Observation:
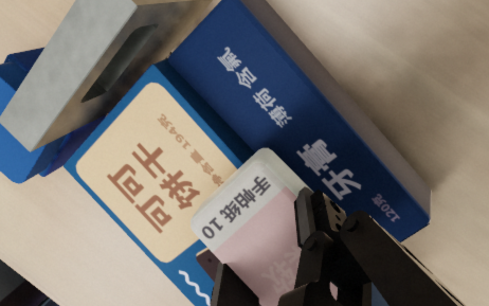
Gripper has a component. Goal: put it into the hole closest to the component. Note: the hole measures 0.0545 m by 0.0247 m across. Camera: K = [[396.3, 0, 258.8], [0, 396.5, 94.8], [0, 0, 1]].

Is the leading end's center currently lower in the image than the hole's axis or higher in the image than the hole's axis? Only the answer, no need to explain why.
lower
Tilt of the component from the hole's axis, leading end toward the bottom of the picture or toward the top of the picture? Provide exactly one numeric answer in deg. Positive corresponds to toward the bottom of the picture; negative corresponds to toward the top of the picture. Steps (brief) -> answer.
Leading end at (225, 182)
50 mm back along its center line: (297, 254)
If it were straight, that would be at (298, 253)
The difference has a component of 1.4 px toward the bottom of the picture
At about 2.08 px/mm, that's 1.4 / 2.08 = 0.7 mm
Its rear end leans asin(0.7 / 50) = 1° that way, so its leading end points toward the top of the picture
Answer: -1
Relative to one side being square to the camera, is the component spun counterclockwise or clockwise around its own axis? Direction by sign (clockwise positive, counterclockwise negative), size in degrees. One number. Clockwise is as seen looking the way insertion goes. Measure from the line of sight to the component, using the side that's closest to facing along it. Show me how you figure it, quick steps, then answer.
Across its leading end, its midline runs from (193, 213) to (260, 150)
Square to the camera, that would run from (189, 220) to (260, 146)
So it's rolled about 26° counterclockwise
Answer: -26
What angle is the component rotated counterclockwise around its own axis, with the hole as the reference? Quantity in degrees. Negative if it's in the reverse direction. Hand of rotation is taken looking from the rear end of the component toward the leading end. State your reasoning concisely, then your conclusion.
Across its leading end, its midline runs from (193, 213) to (260, 150)
Matched to the hole, that would run from (195, 210) to (259, 152)
So it's rolled about 7° clockwise
Answer: -7
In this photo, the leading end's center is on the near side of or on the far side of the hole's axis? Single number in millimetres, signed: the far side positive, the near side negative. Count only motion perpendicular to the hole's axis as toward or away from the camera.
-8.1
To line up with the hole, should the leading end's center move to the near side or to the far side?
far side
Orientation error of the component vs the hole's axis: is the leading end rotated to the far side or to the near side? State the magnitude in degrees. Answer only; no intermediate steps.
1 deg to the near side
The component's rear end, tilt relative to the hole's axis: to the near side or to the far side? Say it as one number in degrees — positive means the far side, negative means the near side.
1
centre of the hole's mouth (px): (119, 63)
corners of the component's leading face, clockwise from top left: (199, 203), (263, 144), (256, 157), (186, 223)
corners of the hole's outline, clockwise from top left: (135, 27), (161, 22), (107, 92), (77, 104)
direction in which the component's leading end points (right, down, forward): [-0.70, -0.71, -0.01]
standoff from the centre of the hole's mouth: 81.1 mm
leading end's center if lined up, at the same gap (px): (232, 173)
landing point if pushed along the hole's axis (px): (108, 67)
